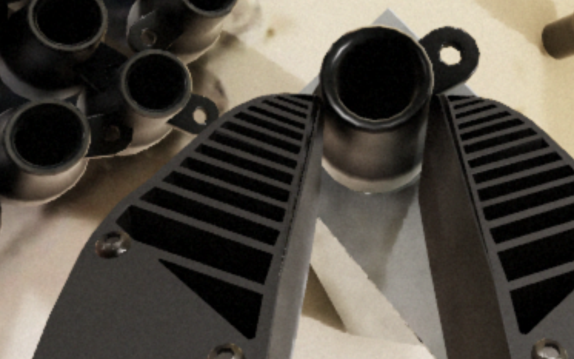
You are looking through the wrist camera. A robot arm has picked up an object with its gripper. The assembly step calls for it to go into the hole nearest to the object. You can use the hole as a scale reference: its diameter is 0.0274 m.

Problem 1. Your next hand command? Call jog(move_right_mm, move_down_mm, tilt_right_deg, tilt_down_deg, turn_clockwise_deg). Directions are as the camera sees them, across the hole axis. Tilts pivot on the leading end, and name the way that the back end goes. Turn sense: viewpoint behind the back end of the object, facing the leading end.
jog(0.2, -0.6, -14, 3, 0)
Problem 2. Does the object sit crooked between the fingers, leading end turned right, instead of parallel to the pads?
Yes
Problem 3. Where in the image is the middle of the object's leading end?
x=374, y=131
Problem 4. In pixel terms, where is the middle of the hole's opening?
x=379, y=131
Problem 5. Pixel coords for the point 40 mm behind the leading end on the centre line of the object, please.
x=376, y=78
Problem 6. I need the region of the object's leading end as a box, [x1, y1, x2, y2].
[313, 73, 434, 193]
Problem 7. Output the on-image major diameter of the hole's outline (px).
126 px
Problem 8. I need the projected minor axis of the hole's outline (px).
119 px
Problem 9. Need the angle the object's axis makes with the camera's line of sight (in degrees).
12°
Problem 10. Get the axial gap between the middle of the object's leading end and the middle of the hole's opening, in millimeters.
4.1 mm
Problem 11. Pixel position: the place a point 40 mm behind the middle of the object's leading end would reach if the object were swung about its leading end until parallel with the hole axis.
x=316, y=93
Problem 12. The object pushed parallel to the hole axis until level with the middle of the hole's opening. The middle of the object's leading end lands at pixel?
x=378, y=134
